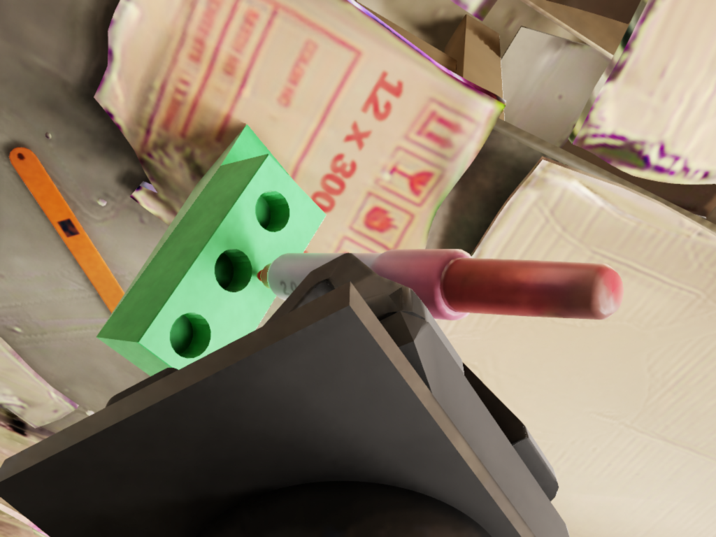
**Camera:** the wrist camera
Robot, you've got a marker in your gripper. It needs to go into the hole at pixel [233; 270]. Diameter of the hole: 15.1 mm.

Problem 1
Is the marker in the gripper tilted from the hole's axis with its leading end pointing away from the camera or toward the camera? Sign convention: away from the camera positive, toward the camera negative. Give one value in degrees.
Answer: 3
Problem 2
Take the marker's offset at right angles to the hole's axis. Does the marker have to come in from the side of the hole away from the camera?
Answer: Yes
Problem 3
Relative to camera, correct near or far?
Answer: Near
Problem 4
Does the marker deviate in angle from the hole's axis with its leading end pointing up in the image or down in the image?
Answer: up
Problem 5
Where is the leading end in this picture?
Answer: (258, 275)
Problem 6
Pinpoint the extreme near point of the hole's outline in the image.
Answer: (214, 271)
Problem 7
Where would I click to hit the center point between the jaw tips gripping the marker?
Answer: (353, 284)
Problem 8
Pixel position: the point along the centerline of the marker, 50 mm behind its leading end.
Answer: (344, 279)
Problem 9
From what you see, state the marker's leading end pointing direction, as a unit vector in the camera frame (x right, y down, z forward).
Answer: [-0.62, -0.02, 0.78]
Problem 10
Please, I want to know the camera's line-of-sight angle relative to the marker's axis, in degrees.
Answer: 31°
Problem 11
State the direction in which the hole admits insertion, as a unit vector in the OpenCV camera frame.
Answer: [-0.66, 0.02, 0.75]
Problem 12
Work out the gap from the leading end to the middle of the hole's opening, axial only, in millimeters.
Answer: 0.9 mm
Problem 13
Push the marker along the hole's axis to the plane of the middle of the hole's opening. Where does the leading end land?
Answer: (257, 275)
